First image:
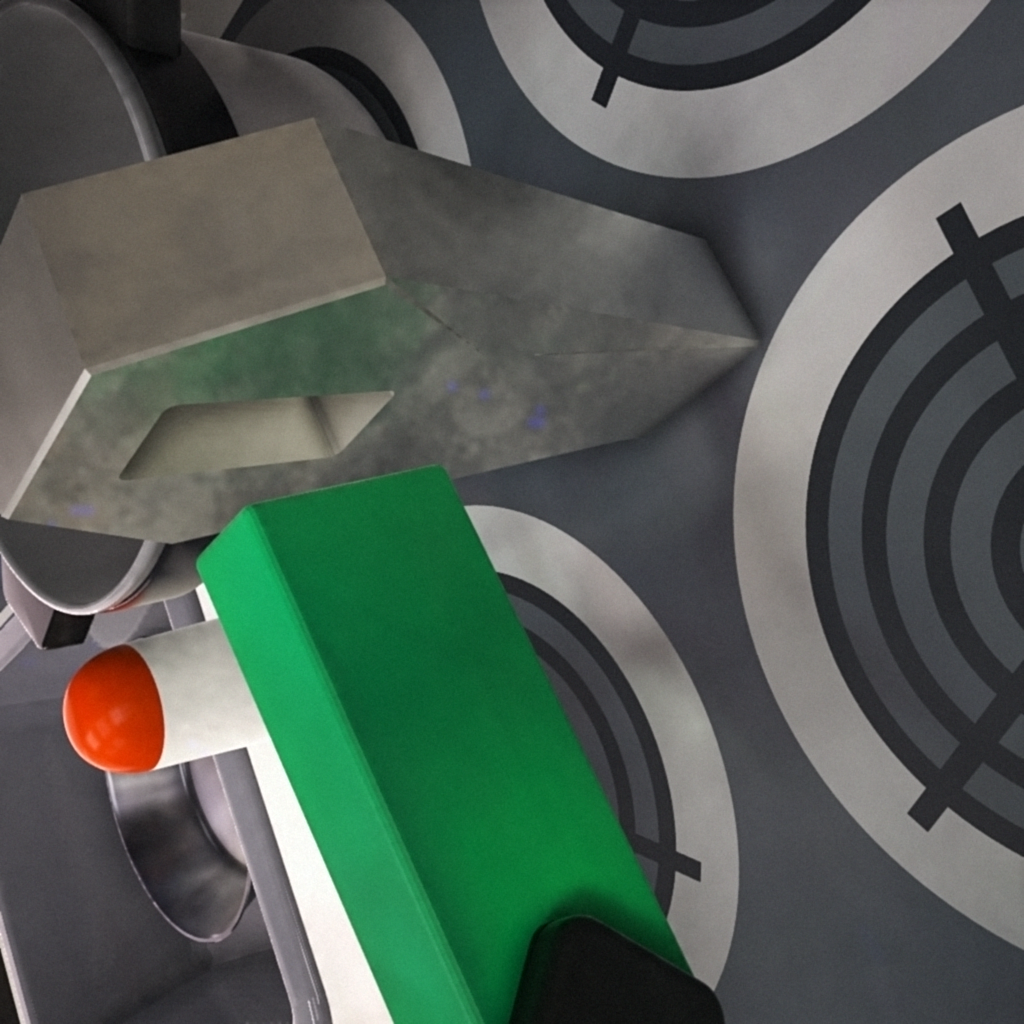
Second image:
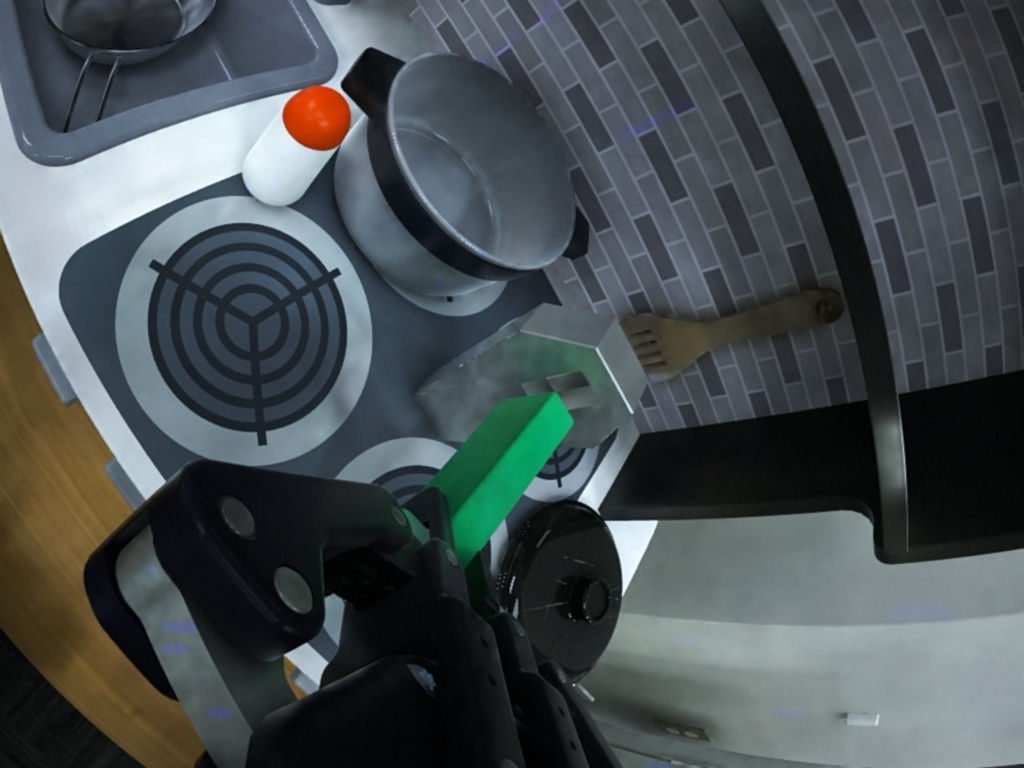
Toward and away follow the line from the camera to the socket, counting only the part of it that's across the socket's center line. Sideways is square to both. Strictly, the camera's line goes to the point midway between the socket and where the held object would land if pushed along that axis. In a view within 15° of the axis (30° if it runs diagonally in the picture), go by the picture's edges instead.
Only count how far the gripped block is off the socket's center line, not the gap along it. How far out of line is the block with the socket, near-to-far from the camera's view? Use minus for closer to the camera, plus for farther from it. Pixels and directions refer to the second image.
+3.3 mm
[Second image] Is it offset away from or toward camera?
Away
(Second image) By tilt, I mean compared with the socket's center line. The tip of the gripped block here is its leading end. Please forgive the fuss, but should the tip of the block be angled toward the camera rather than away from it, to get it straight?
No
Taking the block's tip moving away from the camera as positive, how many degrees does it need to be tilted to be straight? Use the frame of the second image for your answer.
2.5°
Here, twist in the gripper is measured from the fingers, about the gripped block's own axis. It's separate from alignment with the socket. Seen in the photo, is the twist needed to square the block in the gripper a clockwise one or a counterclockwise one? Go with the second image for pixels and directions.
It's a counterclockwise twist.
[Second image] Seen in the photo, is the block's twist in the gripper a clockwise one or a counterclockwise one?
It's a clockwise twist.
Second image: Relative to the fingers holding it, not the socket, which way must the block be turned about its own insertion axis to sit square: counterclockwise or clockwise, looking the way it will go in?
Counterclockwise
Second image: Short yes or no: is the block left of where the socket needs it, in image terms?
Yes
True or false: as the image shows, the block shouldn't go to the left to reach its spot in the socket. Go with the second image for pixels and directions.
True
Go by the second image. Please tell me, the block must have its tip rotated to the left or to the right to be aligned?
To the left.
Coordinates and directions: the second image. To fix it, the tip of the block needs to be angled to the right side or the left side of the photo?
It needs to be angled to the left side.
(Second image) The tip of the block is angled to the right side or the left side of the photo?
It is angled to the right side.
